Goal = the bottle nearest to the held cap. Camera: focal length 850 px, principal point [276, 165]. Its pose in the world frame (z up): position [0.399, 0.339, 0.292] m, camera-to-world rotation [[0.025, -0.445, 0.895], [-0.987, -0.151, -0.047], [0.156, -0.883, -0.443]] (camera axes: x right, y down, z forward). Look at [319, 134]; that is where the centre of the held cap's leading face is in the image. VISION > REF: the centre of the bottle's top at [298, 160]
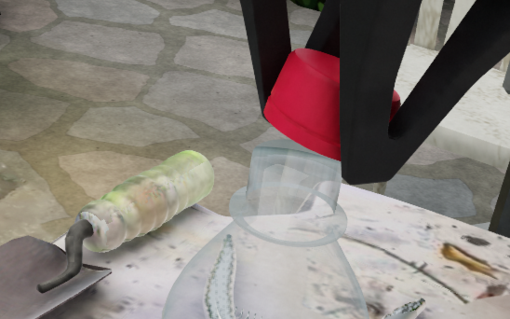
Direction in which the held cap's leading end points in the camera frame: [-0.40, 0.86, 0.32]
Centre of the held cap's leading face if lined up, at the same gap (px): [304, 130]
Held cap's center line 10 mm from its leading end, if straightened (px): [326, 99]
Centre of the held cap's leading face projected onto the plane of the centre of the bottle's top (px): [313, 164]

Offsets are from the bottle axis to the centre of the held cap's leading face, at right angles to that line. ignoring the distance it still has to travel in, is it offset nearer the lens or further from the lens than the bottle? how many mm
nearer the lens, 1.0 mm

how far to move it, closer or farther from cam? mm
farther, 1.0 mm

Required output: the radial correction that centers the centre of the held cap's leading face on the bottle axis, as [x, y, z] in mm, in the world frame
[1.3, 4.0, 0.0]

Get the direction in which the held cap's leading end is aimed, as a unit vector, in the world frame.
[-0.10, 0.25, -0.96]

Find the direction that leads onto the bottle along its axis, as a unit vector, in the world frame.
[0.00, 0.00, -1.00]

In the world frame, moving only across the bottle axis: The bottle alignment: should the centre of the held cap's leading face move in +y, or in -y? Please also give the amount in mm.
+y, 4.0 mm

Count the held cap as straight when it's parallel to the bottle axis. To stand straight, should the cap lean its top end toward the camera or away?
toward

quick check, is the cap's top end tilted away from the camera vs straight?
yes

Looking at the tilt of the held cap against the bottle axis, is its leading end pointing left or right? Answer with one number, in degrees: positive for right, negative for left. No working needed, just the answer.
-14

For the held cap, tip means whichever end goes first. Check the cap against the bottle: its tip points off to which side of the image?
Left
